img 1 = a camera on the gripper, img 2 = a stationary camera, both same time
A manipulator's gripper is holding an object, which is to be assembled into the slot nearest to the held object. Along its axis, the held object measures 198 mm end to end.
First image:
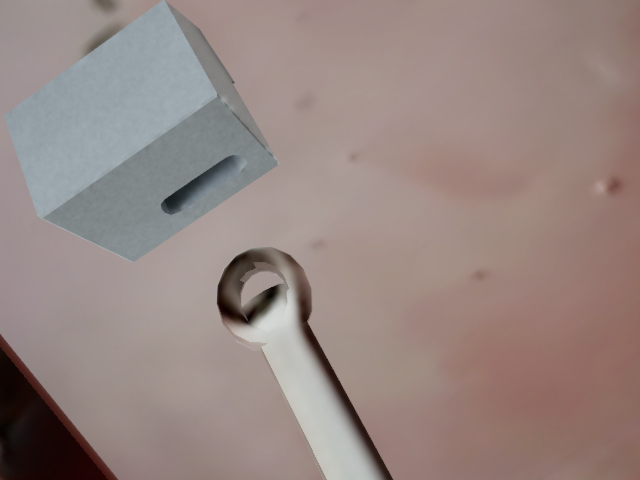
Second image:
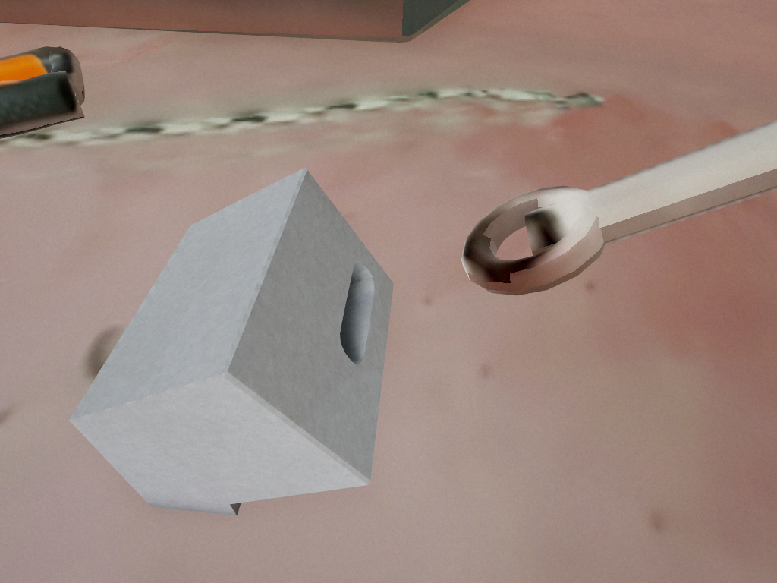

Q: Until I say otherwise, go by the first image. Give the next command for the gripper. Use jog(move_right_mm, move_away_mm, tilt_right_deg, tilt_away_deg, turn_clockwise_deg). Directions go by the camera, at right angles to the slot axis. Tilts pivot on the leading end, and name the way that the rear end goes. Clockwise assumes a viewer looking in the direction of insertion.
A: jog(-0.3, 2.8, 0, 0, 0)
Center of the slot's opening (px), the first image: (203, 185)
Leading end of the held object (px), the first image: (239, 253)
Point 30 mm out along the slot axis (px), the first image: (243, 265)
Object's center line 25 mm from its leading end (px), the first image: (278, 329)
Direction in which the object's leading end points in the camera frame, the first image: [-0.46, -0.78, 0.43]
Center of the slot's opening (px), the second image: (358, 309)
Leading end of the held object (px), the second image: (461, 262)
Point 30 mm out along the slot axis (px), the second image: (476, 270)
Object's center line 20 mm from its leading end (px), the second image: (556, 230)
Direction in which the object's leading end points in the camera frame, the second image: [-0.87, 0.29, 0.40]
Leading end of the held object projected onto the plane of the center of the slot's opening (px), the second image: (353, 299)
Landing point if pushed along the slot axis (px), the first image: (202, 179)
